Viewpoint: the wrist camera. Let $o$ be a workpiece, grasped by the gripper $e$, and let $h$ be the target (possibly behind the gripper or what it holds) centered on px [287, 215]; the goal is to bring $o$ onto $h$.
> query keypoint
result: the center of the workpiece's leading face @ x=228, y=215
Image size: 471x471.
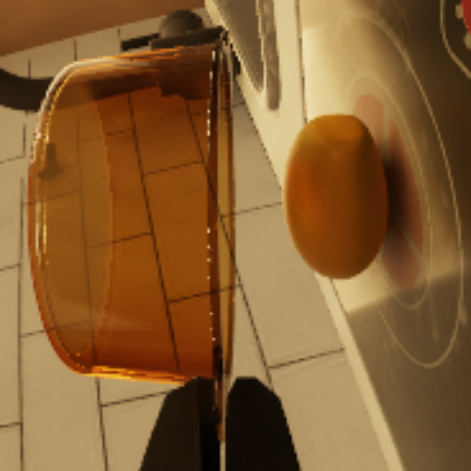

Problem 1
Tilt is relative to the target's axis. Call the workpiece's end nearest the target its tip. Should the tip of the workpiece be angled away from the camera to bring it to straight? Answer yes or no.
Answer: yes
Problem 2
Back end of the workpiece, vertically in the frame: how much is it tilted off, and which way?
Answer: 12°, up
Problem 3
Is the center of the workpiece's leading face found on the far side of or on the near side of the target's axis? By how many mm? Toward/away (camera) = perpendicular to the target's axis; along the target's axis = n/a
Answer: Hard to tell from this view: somewhere between 8.0 mm to the near side and 10.0 mm to the far side. I'd look again from closer, or from another side.
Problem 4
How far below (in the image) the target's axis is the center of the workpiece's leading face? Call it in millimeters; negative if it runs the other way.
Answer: -3.2
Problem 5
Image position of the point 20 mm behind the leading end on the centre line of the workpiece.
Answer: x=147, y=217
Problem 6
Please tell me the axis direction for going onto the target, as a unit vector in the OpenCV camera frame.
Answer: [0.97, -0.23, 0.04]
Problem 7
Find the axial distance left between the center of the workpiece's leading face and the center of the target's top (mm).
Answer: 14.2 mm
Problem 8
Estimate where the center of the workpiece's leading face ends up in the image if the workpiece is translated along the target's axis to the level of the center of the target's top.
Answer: x=285, y=203
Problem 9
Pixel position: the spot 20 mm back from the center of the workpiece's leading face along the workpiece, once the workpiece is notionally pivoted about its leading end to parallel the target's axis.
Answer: x=148, y=234
